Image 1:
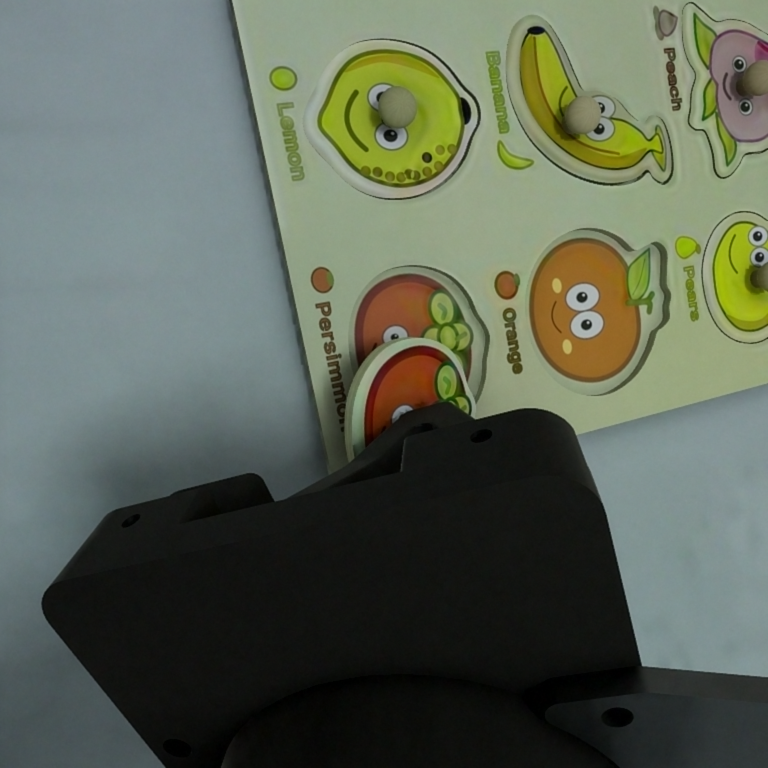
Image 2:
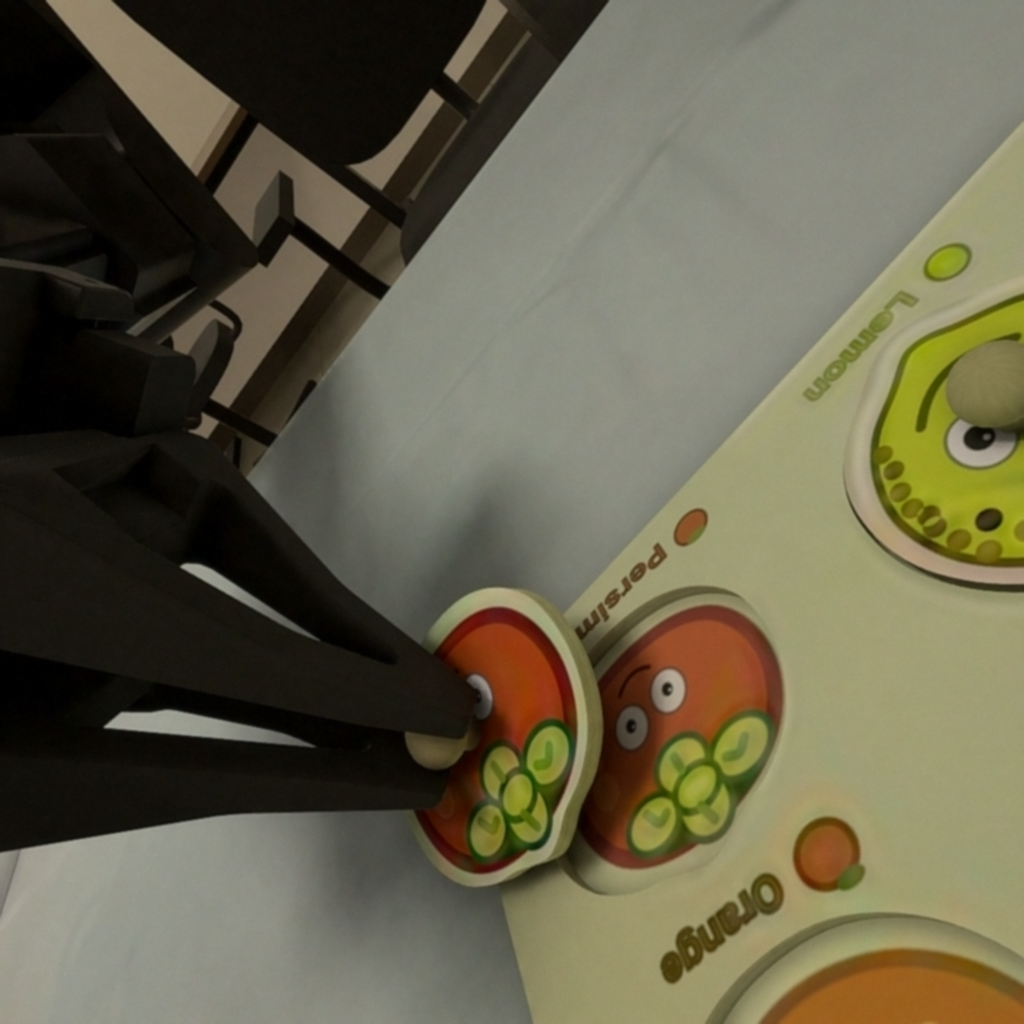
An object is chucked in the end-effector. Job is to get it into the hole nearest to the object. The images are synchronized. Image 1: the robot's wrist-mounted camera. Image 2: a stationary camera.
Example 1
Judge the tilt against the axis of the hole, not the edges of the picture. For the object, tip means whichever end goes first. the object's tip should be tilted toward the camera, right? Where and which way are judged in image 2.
yes
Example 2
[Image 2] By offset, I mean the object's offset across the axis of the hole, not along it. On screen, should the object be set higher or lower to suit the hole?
higher
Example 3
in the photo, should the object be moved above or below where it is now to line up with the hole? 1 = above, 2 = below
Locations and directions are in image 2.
1
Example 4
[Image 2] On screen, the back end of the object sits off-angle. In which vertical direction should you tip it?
Up
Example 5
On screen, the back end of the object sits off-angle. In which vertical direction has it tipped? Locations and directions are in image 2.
Down
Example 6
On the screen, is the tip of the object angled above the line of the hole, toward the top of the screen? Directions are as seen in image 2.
Yes
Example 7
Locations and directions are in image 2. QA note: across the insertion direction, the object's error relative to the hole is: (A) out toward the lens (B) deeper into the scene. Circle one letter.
B
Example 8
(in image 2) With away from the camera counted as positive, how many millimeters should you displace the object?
-21.5 mm
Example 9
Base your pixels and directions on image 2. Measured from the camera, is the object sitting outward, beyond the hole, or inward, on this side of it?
Outward
